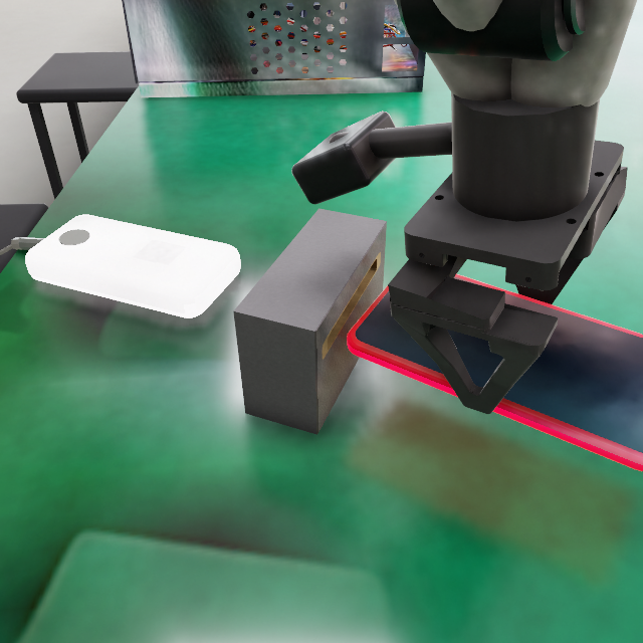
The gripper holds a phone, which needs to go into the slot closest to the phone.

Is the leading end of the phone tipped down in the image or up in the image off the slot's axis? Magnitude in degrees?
Up, 7°

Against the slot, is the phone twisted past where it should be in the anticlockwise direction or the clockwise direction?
anticlockwise

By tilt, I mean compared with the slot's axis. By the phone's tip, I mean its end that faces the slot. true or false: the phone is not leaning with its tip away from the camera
false

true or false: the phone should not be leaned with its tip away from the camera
true

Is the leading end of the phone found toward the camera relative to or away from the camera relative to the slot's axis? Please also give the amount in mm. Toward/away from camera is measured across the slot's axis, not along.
Unclear from this view: somewhere between 4.0 mm away and 14.0 mm away. I'd look again from closer, or from another side.

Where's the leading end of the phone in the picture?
(376, 301)

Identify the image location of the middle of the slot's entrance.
(354, 300)

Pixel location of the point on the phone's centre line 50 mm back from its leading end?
(456, 330)

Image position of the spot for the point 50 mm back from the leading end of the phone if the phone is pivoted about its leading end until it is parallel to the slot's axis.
(461, 320)

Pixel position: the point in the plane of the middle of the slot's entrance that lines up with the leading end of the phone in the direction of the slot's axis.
(357, 297)
